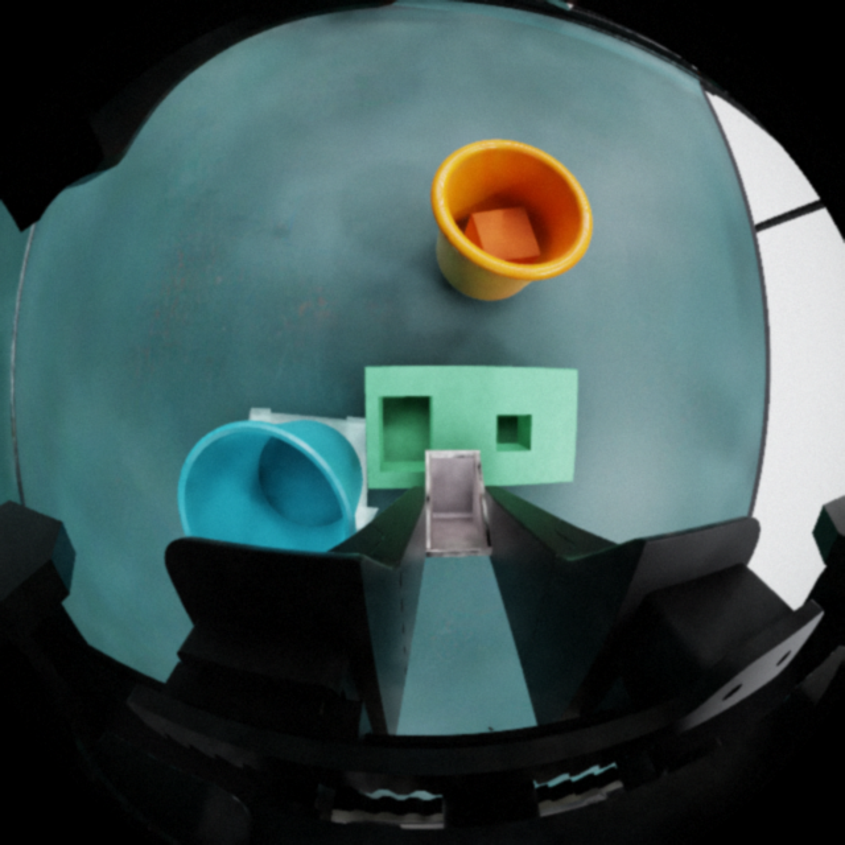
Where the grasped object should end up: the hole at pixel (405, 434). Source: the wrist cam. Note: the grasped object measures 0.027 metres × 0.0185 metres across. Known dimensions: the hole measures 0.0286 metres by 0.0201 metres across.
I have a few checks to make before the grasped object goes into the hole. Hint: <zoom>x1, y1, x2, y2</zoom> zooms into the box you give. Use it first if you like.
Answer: <zoom>340, 350, 580, 590</zoom>
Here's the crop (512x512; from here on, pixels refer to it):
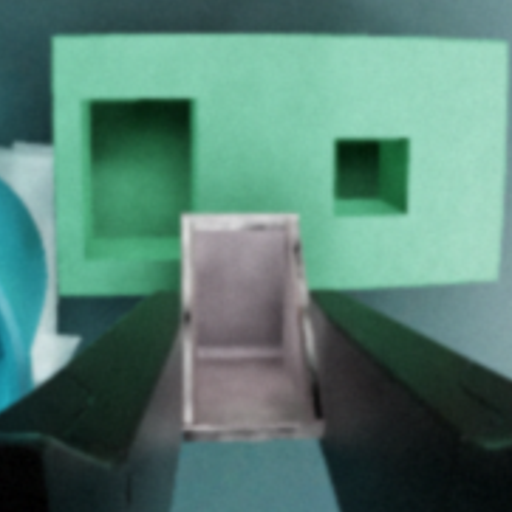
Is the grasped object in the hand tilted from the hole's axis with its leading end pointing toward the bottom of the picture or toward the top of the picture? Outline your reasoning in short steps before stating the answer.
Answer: Leading end at [238, 292]
30 mm back along its center line: [256, 346]
If it were straight, that would be at [265, 360]
The difference has a component of 13.9 px toward the top of the picture
At about 7.33 px/mm, that's 13.9 / 7.33 = 1.9 mm
Its rear end leans asin(1.9 / 30) = 4° that way, so its leading end points toward the bottom of the picture
Answer: Down
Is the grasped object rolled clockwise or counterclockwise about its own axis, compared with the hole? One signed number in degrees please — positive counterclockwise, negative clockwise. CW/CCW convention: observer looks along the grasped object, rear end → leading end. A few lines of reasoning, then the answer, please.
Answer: Across its leading end, its midline runs from [181, 292] to [293, 291]
Matched to the hole, that would run from [181, 292] to [293, 291]
So it's rolled about 0°
Answer: 0
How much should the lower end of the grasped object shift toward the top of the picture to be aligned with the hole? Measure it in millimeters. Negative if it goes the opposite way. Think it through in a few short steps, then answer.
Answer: Leading end at [238, 292], hole at [139, 180]
Gap along the axis ≈ 11.2 mm
Pushed straight in, it lands at [230, 274]
Its miss has a component of 94.5 px toward the bottom of the picture
Scale that way ≈ 5.53 px/mm
Offset = 94.5 / 5.53 = 17.1 mm
Answer: +17.1
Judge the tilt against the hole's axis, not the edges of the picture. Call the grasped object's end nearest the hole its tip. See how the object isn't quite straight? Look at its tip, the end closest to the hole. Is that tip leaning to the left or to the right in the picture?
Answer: Right
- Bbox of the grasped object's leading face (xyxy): [181, 210, 294, 370]
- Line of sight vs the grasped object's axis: 14°
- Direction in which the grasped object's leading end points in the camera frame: [0.01, -0.04, 1.00]
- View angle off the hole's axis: 8°
